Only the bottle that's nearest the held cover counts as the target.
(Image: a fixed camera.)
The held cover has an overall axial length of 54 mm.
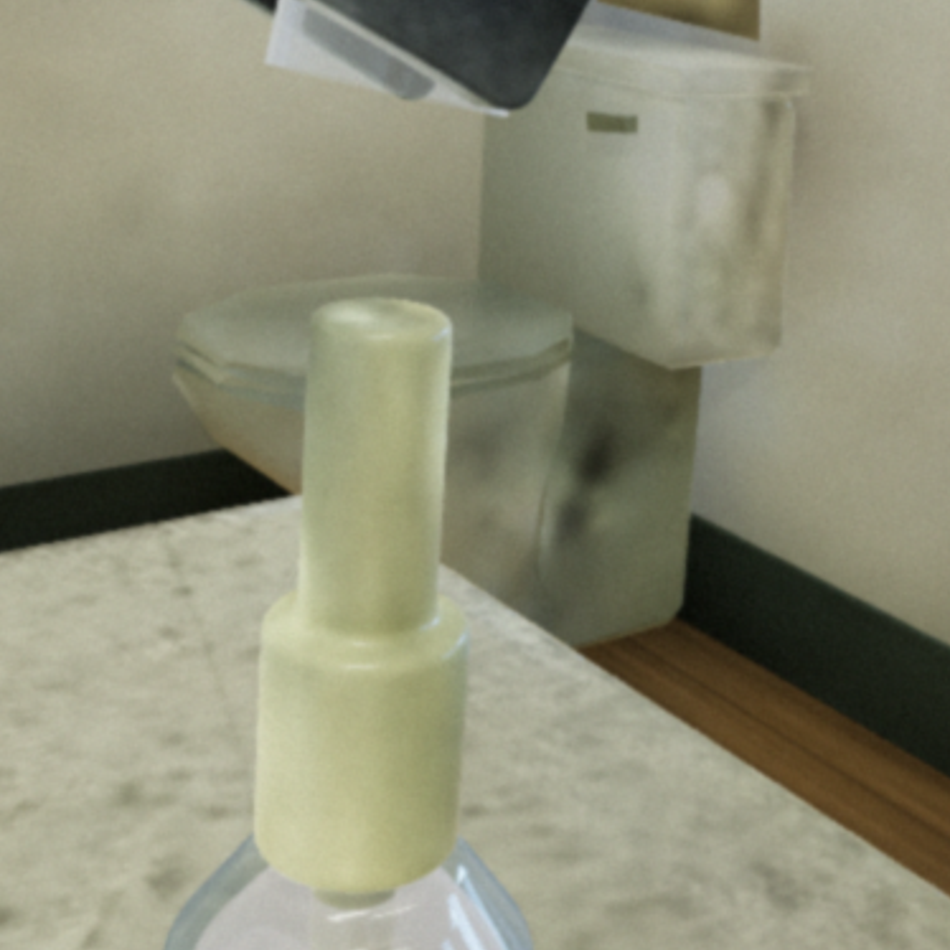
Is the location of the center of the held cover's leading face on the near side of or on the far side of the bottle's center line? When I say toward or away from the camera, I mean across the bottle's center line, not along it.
Far side

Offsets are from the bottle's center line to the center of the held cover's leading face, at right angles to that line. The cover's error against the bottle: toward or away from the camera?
Away

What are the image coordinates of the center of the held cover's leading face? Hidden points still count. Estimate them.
[387, 90]

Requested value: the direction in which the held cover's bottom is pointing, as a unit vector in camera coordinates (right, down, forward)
[-0.22, 0.98, 0.01]

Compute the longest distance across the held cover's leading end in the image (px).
248

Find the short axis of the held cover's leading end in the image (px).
7

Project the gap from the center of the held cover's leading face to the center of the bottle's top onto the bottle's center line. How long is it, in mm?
18 mm

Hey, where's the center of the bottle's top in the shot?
[381, 313]

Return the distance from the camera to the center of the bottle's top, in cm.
15.0 cm

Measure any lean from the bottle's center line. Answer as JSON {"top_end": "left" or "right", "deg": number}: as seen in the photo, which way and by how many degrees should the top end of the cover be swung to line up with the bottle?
{"top_end": "left", "deg": 9}

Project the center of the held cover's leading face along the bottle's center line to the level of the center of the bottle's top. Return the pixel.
[374, 298]

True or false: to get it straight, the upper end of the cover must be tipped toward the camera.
True
